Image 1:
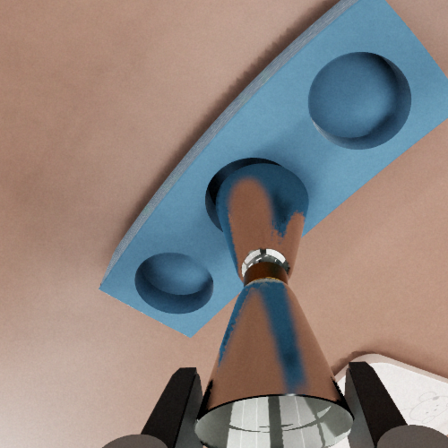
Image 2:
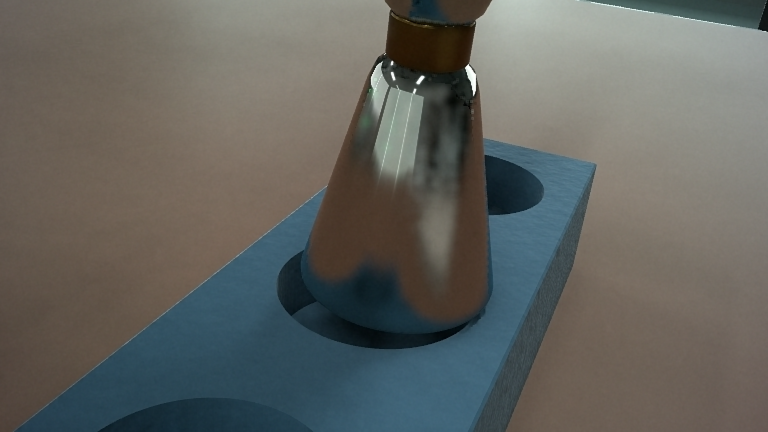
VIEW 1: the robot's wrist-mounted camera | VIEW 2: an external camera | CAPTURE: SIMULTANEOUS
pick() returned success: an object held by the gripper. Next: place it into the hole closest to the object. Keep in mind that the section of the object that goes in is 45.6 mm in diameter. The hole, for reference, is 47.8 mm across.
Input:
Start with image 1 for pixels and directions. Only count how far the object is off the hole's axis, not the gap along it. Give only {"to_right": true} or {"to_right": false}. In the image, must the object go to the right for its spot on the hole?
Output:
{"to_right": false}
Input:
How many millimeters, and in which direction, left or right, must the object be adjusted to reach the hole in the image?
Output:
4.6 mm, left
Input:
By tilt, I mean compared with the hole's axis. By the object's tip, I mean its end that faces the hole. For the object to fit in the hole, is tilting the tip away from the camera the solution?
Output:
Yes
